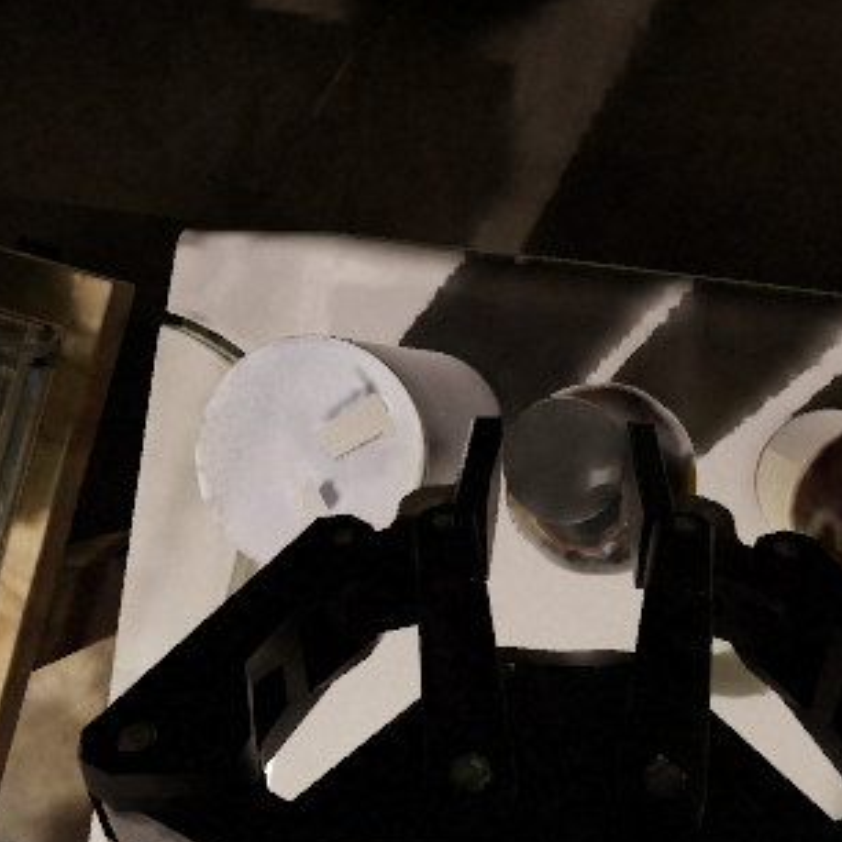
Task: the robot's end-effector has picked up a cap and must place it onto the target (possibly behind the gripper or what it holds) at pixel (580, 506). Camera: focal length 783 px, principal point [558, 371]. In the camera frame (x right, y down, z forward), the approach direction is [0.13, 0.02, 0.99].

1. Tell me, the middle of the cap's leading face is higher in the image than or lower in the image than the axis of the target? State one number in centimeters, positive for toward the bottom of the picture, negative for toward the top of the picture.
-1.43
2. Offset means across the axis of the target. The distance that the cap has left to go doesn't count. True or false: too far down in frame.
False
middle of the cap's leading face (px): [563, 454]
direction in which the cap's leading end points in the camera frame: [-0.03, 0.02, 1.00]
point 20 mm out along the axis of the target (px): [572, 519]
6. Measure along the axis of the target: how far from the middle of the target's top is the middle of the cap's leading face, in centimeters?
Can't tell exactly when looking along the axis: probably 0.00 to 0.90 cm. A look from the side would help.
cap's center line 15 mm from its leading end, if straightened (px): [555, 459]
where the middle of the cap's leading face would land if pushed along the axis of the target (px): [565, 452]
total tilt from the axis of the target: 9 degrees
